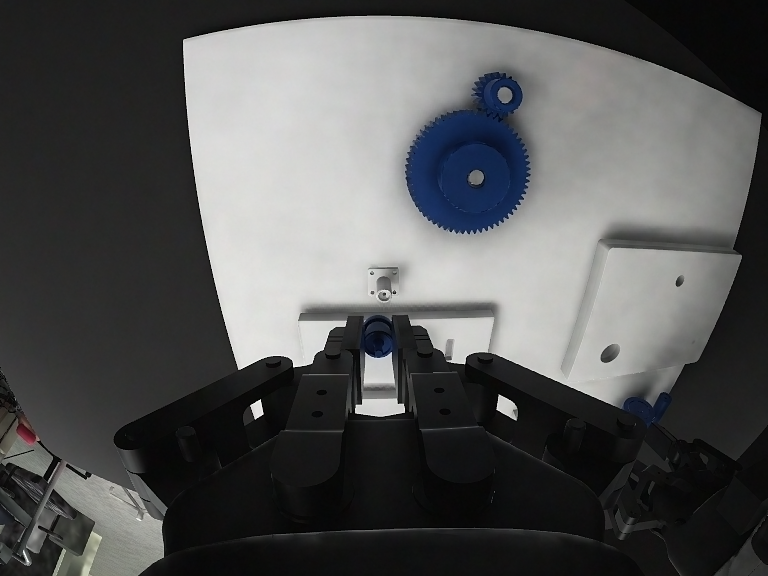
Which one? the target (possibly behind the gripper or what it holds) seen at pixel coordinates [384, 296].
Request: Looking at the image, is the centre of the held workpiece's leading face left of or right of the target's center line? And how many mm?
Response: 3.8 mm left

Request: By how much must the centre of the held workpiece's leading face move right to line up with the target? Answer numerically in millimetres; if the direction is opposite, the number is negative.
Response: 3.8

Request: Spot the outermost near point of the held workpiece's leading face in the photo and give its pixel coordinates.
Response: [377, 314]

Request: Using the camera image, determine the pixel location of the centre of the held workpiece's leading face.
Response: [378, 328]

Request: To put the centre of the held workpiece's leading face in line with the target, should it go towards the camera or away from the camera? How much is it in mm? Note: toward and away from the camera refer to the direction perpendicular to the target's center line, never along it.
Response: 0.7 mm towards

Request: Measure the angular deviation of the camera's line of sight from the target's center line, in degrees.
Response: 31

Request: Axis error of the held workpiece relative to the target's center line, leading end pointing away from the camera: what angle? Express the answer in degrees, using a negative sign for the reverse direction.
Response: 9

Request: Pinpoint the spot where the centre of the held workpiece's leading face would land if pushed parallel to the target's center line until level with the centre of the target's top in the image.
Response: [377, 297]

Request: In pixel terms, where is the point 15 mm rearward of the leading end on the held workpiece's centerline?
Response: [378, 344]

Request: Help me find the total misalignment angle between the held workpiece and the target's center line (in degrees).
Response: 9
